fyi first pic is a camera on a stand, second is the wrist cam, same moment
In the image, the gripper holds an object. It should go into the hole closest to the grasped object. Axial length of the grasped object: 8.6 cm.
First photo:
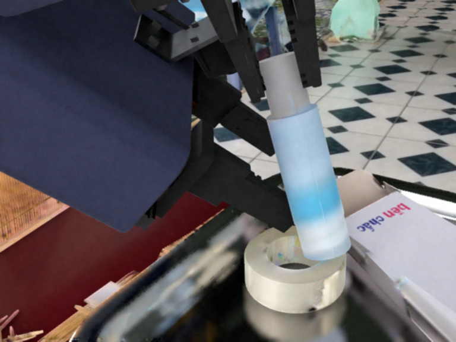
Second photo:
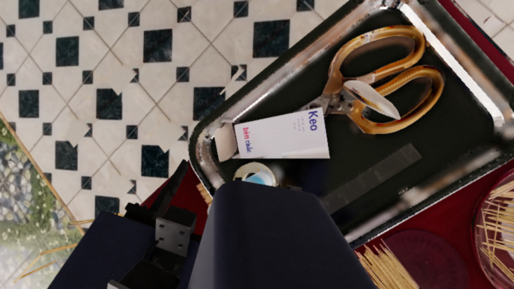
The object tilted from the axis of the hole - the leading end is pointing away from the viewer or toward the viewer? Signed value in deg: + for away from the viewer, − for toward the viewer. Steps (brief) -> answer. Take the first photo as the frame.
If it were straight, the object would be seen about 56° from end-on
It's seen about 65° from end-on
Its tail end leans 65 - 56 = 9° away from the viewer, so its leading end points toward the viewer
Final answer: -9
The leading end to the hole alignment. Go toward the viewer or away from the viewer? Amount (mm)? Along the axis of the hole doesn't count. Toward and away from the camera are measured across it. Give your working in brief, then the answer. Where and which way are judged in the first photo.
The first photo: leading end at (326, 248), hole at (294, 251)
The second photo: leading end at (264, 179), hole at (252, 184)
Let g be the gap along the axis, d the offset away from the first photo's camera, and s the offset to the right in the first photo
s ≈ 14.3 mm
In the first photo it looks 1.9 mm out along the axis: 0.82 g + 0.57 d - 0.02 s = 1.9
In the second photo it looks 3.2 mm across the axis (down is positive): -0.91 d - 0.41 s = 3.2
Solving: g = 9.6 mm, d = -10.0 mm
Final answer: Away, 10.0 mm
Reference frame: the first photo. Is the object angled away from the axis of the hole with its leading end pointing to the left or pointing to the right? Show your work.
Leading end at (326, 248)
50 mm back along its center line: (299, 141)
If it were straight, that would be at (332, 143)
The difference has a component of 33.1 px to the left
At about 2.49 px/mm, that's 33.1 / 2.49 = 13.3 mm
Its tail end leans asin(13.3 / 50) = 15° that way, so its leading end points to the right
Final answer: Right
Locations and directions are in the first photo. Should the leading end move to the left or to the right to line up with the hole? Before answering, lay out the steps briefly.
Leading end at (326, 248), hole at (294, 251)
Gap along the axis ≈ 9.5 mm
Pushed straight in, it lands at (326, 266)
Its miss has a component of 31.7 px to the right
Scale that way ≈ 2.22 px/mm
Offset = 31.7 / 2.22 = 14.3 mm
Final answer: Left
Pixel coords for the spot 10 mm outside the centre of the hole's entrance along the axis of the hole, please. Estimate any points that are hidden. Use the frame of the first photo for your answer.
(295, 233)
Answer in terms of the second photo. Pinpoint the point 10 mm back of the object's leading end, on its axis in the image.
(260, 182)
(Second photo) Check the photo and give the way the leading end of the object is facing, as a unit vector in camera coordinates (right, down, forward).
[0.46, -0.18, 0.87]
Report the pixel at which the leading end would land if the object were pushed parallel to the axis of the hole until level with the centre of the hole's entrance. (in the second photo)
(266, 178)
